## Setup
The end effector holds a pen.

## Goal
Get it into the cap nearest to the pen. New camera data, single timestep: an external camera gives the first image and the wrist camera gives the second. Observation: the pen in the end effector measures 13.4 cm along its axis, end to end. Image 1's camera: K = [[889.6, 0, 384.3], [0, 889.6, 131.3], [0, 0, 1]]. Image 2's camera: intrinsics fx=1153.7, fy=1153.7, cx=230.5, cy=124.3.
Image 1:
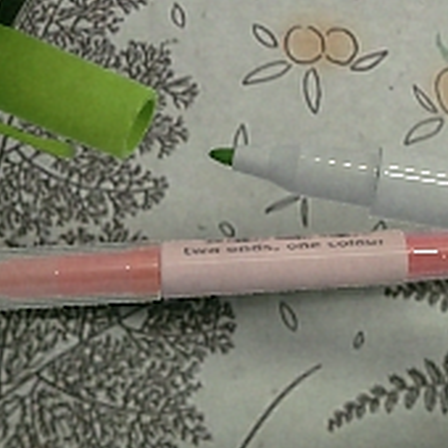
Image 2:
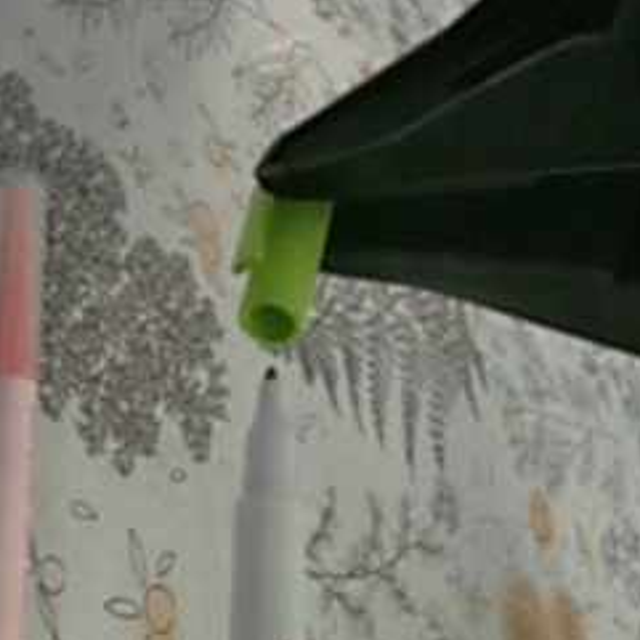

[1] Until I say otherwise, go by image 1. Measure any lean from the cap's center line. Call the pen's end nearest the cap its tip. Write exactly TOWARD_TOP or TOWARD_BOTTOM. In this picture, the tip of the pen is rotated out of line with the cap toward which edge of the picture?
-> TOWARD_BOTTOM
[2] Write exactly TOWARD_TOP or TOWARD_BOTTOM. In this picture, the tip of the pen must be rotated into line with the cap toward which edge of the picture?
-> TOWARD_TOP
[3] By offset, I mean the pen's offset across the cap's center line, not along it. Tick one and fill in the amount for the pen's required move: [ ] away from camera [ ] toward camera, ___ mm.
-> Away from camera, 3 mm
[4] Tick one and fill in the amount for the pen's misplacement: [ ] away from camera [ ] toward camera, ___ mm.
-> Toward camera, 3 mm
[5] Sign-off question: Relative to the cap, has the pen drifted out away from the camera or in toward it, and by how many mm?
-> In toward the camera, 3 mm
